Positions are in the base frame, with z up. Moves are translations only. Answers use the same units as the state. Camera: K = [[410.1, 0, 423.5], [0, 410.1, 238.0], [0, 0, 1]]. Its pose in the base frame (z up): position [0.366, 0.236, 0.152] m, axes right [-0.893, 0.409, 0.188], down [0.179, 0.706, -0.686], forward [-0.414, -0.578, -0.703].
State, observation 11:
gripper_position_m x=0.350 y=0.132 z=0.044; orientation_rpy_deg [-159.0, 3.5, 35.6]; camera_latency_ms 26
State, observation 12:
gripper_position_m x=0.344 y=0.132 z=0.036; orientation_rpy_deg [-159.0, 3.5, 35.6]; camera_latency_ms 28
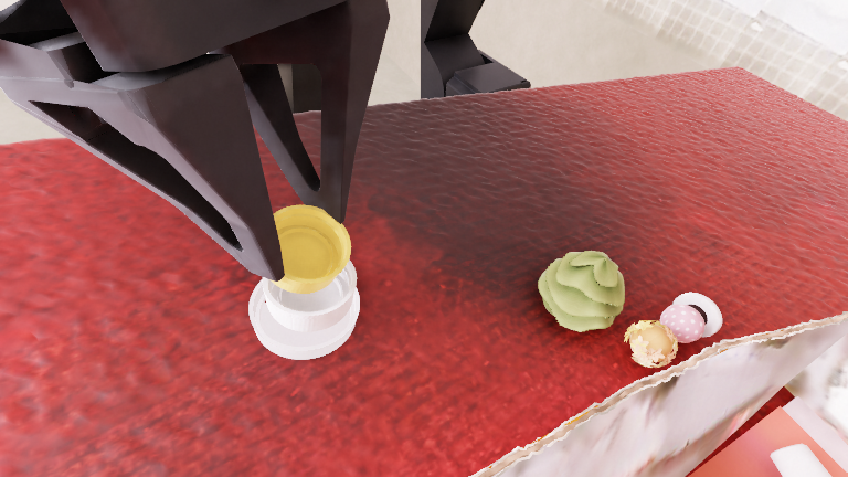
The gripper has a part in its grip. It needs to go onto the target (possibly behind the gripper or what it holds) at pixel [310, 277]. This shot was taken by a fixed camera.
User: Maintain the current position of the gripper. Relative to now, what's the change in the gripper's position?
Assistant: x=0.000 y=0.000 z=0.000
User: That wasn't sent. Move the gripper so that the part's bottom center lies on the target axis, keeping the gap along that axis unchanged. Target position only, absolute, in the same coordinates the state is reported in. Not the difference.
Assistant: x=0.342 y=0.139 z=0.036
